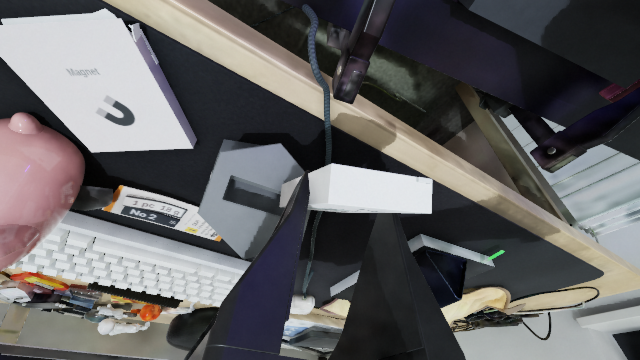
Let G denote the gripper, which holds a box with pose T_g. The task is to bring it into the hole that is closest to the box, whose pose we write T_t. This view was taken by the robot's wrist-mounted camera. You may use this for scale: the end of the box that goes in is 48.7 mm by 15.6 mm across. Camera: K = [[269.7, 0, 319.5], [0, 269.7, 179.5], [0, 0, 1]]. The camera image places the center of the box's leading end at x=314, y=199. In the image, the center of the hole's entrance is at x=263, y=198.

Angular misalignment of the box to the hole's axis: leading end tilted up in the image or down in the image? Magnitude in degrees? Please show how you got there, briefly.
Leading end at x=314, y=199
50 mm back along its center line: x=344, y=195
If it were straight, that would be at x=350, y=196
The difference has a component of 1.9 px up in the image
At about 1.86 px/mm, that's 1.9 / 1.86 = 1.0 mm
Its back end leans asin(1.0 / 50) = 1° that way, so its leading end points down in the image
Answer: Down, 1 degree
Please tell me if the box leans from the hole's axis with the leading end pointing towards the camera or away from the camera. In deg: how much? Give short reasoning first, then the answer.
If it were straight, the box would be seen about 24° from end-on
It's seen about 20° from end-on
Its back end leans 24 - 20 = 4° towards the camera, so its leading end points away from the camera
Answer: Away, 4 degrees
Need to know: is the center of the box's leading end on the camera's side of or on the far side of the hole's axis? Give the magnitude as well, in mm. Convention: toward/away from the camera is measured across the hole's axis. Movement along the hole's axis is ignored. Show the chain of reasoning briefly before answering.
Leading end at x=314, y=199, hole at x=263, y=198
Gap along the axis ≈ 4.7 mm
Pushed straight in, it lands at x=311, y=199
Its miss has a component of 47.6 px away from the camera
Scale that way ≈ 1.37 px/mm
Offset = 47.6 / 1.37 = 34.7 mm
Answer: Far side, 34.7 mm
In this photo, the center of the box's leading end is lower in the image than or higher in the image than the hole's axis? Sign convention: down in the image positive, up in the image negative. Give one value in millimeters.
4.1
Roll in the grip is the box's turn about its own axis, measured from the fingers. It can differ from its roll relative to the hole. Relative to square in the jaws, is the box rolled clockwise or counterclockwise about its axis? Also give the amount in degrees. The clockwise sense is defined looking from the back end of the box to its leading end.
Counterclockwise, 12 degrees
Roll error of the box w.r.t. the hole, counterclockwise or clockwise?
Counterclockwise
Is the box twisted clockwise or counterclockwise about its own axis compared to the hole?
Counterclockwise
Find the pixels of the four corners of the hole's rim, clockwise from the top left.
x=230, y=174, x=300, y=197, x=293, y=220, x=222, y=199
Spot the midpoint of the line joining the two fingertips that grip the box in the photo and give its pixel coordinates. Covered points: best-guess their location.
x=347, y=194
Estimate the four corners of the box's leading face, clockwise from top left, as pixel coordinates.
x=281, y=184, x=345, y=192, x=344, y=213, x=279, y=207
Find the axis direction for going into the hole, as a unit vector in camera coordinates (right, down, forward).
[-0.42, 0.10, 0.90]
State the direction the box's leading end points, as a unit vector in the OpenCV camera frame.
[-0.35, 0.11, 0.93]
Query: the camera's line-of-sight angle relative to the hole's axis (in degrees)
13 degrees
